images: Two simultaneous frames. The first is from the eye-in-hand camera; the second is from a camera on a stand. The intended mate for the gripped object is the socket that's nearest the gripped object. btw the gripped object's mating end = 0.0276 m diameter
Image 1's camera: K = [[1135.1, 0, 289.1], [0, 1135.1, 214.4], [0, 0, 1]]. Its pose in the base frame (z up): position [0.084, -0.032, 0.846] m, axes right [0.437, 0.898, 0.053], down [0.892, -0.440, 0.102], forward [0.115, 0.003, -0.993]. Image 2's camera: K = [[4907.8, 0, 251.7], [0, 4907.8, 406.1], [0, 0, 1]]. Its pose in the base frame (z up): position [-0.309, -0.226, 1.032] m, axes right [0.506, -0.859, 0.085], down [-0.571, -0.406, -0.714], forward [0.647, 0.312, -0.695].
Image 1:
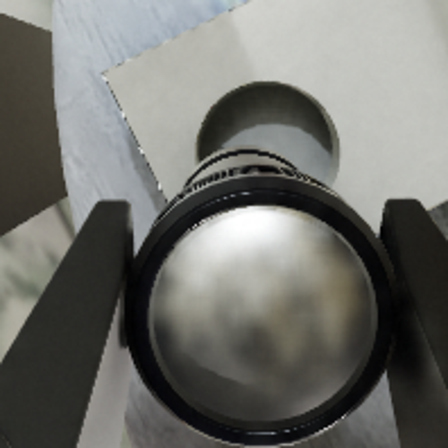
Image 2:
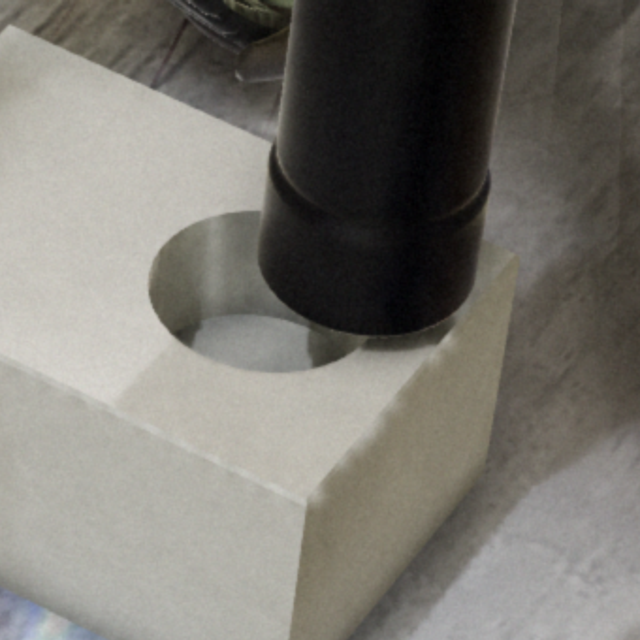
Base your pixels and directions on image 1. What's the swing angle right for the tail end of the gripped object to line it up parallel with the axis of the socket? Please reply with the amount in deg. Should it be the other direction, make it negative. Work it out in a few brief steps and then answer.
Leading end at (246,213)
50 mm back along its center line: (252,248)
If it were straight, that would be at (251,245)
The difference has a component of 0.8 px right
At about 6.33 px/mm, that's 0.8 / 6.33 = 0.1 mm
Its tail end leans asin(0.1 / 50) = 0° that way
Answer: 0
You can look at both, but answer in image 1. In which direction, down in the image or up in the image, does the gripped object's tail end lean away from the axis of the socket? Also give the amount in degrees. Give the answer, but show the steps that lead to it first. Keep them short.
Leading end at (246,213)
50 mm back along its center line: (252,248)
If it were straight, that would be at (251,245)
The difference has a component of 3.5 px down in the image
At about 6.28 px/mm, that's 3.5 / 6.28 = 0.6 mm
Its tail end leans asin(0.6 / 50) = 1° that way, so its leading end points up in the image
Answer: 1° down
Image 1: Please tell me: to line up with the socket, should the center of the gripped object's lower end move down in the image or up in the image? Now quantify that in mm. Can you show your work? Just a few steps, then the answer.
Leading end at (246,213), socket at (267,153)
Gap along the axis ≈ 2.9 mm
Pushed straight in, it lands at (246,211)
Its miss has a component of 58.0 px down in the image
Scale that way ≈ 4.89 px/mm
Offset = 58.0 / 4.89 = 11.9 mm
Answer: 11.9 mm up
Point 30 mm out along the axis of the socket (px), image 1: (273,162)
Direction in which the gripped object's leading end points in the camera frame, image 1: [-0.06, -0.11, 0.99]
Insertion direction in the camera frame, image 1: [-0.05, -0.10, 0.99]
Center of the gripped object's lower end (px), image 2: (366,264)
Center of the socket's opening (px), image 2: (265,290)
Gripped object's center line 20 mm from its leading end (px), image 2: (383,143)
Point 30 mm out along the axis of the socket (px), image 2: (287,109)
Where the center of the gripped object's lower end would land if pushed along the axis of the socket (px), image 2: (363,281)
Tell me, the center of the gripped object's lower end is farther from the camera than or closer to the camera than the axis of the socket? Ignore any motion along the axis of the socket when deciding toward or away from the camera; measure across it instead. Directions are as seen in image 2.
Farther
